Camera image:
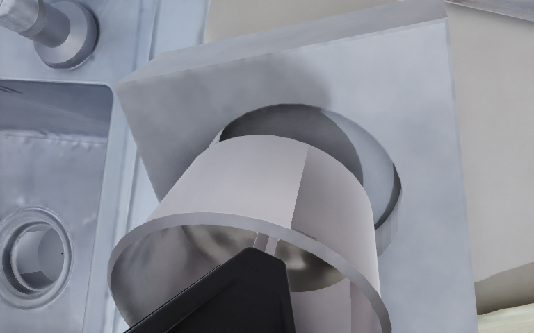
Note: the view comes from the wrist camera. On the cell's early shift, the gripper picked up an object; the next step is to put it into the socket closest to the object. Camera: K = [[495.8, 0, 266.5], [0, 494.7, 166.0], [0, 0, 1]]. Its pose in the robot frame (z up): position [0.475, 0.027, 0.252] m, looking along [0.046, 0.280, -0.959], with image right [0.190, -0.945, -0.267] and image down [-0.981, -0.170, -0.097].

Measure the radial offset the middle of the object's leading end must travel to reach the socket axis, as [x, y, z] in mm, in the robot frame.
[1.0, -5.1, 0.0]
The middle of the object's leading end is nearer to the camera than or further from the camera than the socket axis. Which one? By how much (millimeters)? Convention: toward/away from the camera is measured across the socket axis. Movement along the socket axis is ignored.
Further, 2.1 mm
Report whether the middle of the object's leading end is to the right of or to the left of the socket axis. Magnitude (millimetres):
Left, 4.7 mm
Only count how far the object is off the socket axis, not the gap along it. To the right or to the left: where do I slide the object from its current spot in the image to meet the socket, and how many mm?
To the right, 4.7 mm
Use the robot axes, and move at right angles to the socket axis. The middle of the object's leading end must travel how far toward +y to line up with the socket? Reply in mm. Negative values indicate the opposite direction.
-5.1
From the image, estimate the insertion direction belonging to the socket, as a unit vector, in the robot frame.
[0.53, 0.11, -0.84]
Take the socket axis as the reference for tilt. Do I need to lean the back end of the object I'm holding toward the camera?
Yes.
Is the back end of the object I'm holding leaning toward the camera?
No.
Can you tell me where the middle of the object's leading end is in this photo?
(274, 214)
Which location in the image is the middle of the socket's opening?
(296, 200)
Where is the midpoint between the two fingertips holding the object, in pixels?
(249, 263)
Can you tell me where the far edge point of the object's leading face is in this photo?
(253, 271)
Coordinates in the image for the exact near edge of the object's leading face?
(301, 140)
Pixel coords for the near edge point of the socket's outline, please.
(330, 110)
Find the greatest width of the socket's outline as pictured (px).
207 px
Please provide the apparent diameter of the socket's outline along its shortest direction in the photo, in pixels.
173 px
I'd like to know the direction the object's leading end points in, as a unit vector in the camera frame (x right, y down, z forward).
[0.22, -0.61, 0.76]
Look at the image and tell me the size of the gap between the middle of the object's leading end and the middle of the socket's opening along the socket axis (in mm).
7.8 mm
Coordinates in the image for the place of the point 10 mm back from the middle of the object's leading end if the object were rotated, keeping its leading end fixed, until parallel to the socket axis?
(266, 234)
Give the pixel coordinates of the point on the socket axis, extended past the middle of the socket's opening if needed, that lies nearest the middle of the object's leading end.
(292, 214)
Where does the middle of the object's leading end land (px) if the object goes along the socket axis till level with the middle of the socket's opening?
(280, 200)
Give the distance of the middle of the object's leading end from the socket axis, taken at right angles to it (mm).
5.2 mm
